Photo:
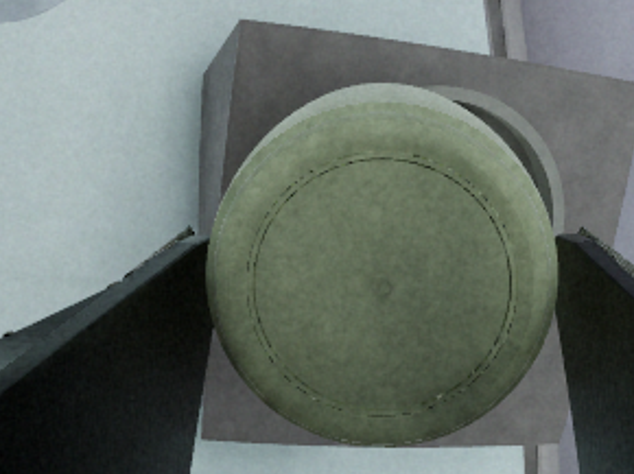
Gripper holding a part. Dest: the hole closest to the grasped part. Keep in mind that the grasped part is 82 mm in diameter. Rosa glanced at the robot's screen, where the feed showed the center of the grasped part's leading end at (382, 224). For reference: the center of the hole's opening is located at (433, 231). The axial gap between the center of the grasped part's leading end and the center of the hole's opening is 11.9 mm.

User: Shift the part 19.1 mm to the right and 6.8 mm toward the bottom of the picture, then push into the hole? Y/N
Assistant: No. Swing the part's tail end 12° to the right and 11° toward the bottom of the picture, pivoting on its leading end. Then make that move, and guide it straight in.

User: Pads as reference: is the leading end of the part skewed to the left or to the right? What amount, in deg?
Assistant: 0°
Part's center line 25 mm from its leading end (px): (382, 234)
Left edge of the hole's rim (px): (301, 238)
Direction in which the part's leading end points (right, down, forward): [0.02, -0.04, 1.00]
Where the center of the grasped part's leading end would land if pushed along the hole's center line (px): (374, 213)
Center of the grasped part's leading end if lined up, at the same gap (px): (444, 242)
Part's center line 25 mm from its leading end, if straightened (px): (402, 252)
